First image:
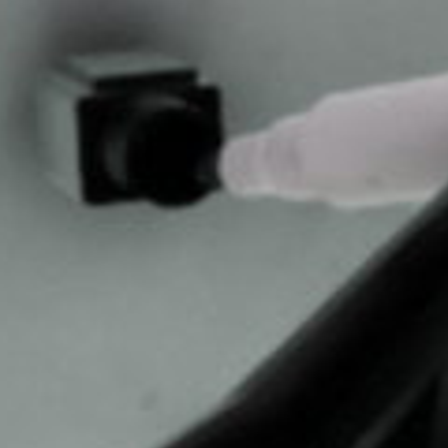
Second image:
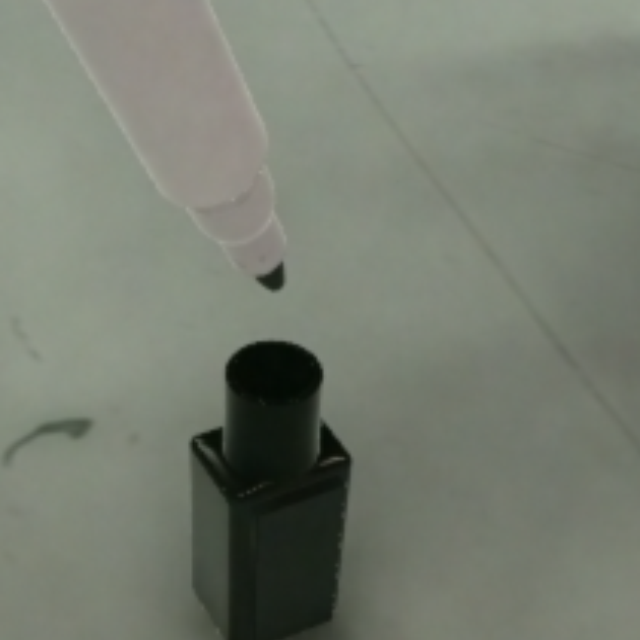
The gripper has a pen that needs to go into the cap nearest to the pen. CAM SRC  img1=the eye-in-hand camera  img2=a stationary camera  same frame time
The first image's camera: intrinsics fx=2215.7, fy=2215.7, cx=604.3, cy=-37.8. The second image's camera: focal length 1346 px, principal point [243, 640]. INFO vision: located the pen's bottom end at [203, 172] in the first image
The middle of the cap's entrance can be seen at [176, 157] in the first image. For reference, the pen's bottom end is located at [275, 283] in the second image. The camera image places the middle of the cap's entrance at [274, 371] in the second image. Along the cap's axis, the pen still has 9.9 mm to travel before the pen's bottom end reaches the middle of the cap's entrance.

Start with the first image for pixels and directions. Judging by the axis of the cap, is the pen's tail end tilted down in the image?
No

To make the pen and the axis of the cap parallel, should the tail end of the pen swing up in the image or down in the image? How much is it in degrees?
10.7 deg down

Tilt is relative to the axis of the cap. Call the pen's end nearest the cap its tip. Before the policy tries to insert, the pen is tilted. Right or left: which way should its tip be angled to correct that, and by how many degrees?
Right, 24.6 degrees

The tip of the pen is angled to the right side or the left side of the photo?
It is angled to the left side.
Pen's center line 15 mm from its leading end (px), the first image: [316, 155]
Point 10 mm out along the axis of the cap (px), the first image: [201, 171]
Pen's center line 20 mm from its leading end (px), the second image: [202, 141]
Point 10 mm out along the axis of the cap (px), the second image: [278, 283]
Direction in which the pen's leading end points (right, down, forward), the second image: [0.29, 0.28, 0.91]
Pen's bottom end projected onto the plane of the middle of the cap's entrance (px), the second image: [272, 371]
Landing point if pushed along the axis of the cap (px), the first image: [177, 158]

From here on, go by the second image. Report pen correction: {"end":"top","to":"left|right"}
{"end":"top","to":"right"}

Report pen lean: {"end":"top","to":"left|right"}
{"end":"top","to":"left"}
